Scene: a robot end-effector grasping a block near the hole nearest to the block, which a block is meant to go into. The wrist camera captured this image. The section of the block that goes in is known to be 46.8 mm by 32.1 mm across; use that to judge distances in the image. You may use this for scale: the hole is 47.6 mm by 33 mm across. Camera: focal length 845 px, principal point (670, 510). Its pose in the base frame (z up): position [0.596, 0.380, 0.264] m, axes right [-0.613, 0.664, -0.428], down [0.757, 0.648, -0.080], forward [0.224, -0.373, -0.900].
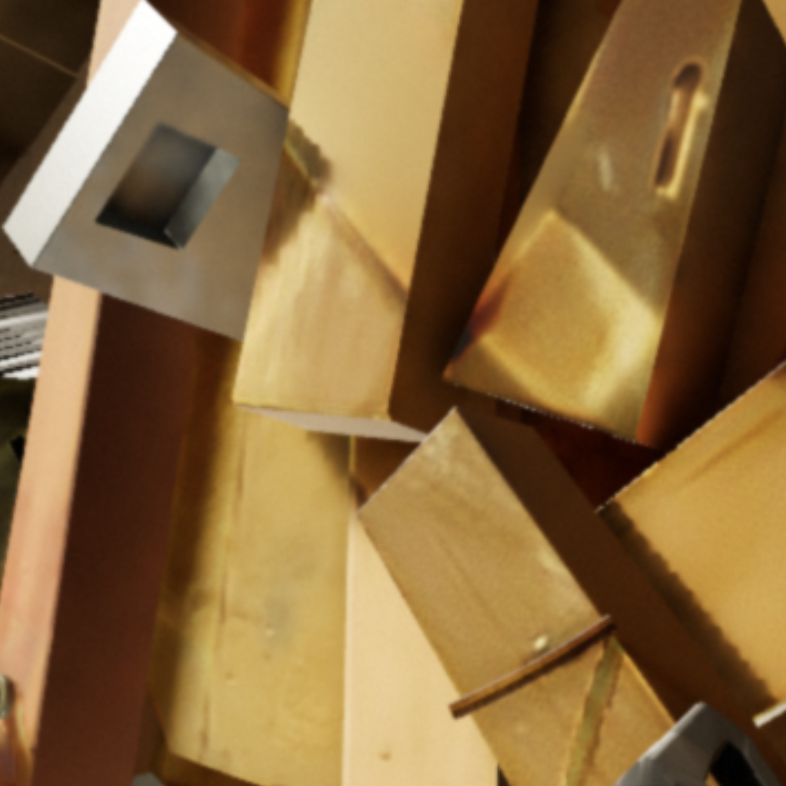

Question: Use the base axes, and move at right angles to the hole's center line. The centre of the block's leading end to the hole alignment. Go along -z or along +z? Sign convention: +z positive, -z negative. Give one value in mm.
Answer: -7

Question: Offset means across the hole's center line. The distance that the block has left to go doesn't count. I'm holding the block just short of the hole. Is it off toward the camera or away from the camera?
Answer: It's off toward the camera.

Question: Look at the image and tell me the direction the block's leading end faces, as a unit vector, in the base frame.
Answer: [-0.12, -0.99, -0.09]

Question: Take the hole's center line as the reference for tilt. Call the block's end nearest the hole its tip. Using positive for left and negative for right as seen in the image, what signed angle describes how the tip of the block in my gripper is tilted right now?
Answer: -8°

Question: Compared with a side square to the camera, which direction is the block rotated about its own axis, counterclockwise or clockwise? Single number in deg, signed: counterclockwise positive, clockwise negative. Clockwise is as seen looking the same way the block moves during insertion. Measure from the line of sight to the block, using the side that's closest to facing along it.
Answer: +27

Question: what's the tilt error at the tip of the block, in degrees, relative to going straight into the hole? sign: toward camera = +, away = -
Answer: -2°

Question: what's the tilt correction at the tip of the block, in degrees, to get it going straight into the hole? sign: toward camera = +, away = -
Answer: +2°

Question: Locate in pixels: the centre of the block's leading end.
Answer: (446, 468)

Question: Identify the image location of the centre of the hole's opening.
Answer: (170, 189)

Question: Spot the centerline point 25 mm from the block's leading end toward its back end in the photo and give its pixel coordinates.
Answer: (486, 532)

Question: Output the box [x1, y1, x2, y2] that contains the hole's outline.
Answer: [94, 122, 241, 249]

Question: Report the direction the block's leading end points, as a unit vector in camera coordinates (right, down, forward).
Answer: [-0.55, -0.72, 0.42]

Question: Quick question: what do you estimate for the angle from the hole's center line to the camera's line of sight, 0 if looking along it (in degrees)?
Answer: 34

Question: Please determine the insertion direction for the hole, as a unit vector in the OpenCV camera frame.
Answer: [-0.66, -0.65, 0.37]

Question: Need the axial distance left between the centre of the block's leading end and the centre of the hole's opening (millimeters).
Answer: 182

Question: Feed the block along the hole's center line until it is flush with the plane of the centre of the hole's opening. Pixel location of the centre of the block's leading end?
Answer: (166, 156)

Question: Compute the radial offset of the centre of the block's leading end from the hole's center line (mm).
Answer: 13
